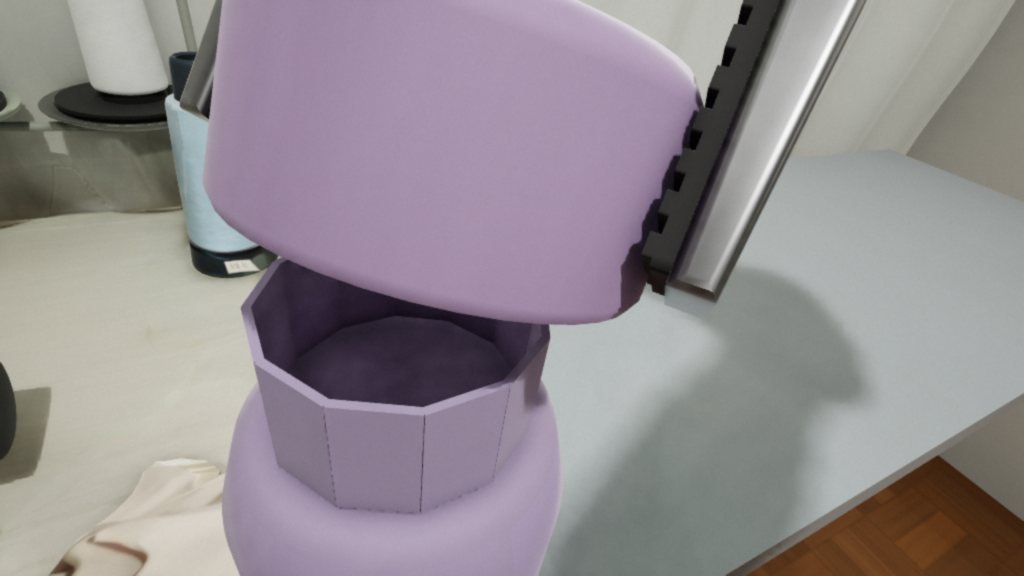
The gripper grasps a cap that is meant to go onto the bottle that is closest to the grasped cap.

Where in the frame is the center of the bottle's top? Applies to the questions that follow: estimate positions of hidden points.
(406, 298)
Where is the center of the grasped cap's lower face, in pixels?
(439, 236)
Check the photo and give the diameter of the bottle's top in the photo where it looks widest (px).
311
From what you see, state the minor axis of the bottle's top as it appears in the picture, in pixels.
189
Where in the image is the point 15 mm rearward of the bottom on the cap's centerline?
(467, 126)
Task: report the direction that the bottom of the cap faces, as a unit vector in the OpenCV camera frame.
[-0.28, 0.92, 0.28]
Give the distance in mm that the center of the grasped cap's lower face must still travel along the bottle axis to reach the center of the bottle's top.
17 mm
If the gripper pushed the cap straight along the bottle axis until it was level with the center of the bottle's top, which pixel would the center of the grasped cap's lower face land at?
(434, 329)
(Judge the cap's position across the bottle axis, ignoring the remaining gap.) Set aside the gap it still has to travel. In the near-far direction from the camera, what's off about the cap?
It's too near the camera.
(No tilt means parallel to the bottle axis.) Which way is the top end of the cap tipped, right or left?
It's tipped right.
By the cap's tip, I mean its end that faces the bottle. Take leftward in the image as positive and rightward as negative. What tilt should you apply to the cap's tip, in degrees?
-12°
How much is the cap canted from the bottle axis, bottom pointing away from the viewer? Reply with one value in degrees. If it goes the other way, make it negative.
-17
